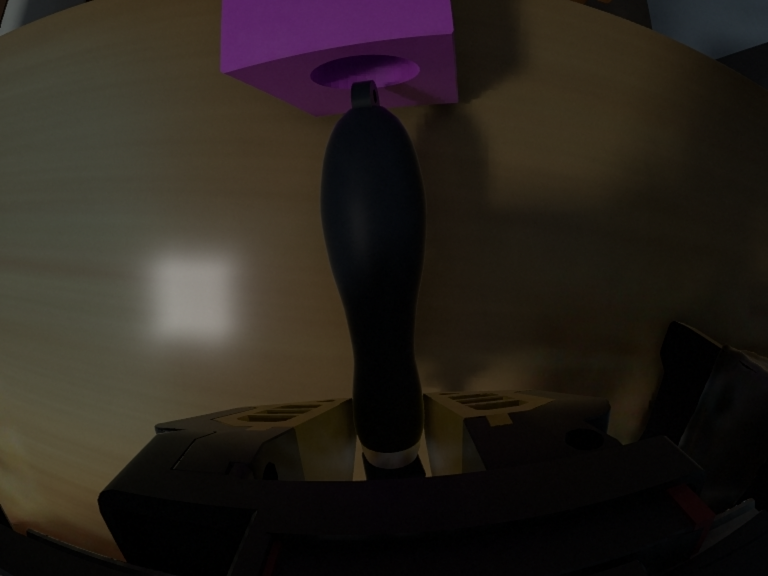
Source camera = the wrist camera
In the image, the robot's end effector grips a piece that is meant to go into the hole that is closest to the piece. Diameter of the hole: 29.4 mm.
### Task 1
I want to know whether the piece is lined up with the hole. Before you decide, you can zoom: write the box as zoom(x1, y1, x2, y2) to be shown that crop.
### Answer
zoom(130, 0, 560, 430)
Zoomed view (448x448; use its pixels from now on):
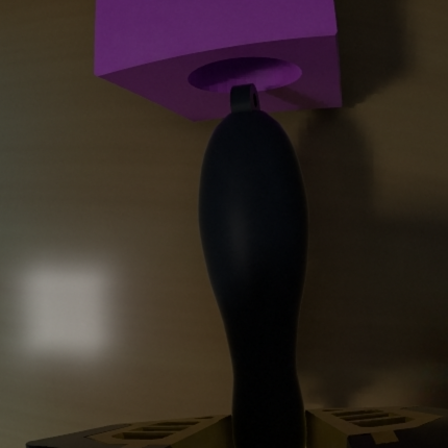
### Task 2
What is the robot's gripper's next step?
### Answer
It's lined up and straight, so push it straight in.
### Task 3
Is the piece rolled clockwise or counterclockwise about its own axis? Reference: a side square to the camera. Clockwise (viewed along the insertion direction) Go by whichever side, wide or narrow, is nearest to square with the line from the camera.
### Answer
counterclockwise
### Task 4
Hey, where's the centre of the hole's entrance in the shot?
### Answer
(244, 76)
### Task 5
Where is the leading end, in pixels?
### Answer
(244, 85)
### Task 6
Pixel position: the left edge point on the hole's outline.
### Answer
(188, 81)
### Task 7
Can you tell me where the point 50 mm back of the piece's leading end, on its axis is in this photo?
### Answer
(258, 275)
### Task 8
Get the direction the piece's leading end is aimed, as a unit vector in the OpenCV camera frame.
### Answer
[-0.07, -0.97, -0.23]
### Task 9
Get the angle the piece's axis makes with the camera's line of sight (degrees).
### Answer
73 deg
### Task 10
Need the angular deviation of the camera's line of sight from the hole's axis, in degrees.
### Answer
71 deg
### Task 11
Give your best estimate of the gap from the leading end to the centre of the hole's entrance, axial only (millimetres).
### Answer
2.4 mm
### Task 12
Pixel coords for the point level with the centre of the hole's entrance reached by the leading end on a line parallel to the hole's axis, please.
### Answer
(244, 76)
